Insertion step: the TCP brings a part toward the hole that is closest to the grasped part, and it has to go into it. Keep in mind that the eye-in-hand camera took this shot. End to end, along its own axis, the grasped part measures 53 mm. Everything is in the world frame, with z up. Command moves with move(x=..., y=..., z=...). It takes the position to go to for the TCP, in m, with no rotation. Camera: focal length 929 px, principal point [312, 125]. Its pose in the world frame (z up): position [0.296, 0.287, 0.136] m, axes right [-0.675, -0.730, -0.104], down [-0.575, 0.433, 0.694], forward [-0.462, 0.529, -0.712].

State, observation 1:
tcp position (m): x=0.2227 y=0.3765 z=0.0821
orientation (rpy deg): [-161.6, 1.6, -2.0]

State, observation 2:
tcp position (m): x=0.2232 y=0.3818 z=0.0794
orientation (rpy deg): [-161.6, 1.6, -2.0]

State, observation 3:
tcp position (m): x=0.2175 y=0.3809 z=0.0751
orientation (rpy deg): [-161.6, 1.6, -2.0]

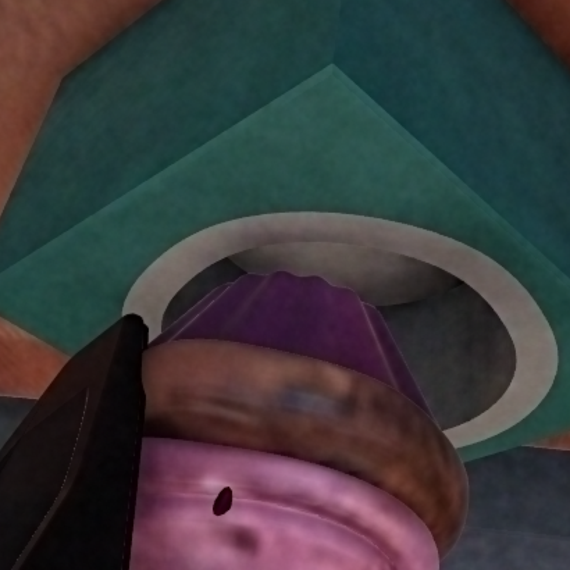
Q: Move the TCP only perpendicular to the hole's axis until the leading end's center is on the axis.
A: move(x=0.2033, y=0.3861, z=0.0751)
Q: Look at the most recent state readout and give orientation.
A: [-161.6, 1.6, -2.0]
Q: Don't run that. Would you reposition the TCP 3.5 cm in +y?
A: move(x=0.2175, y=0.4159, z=0.0751)
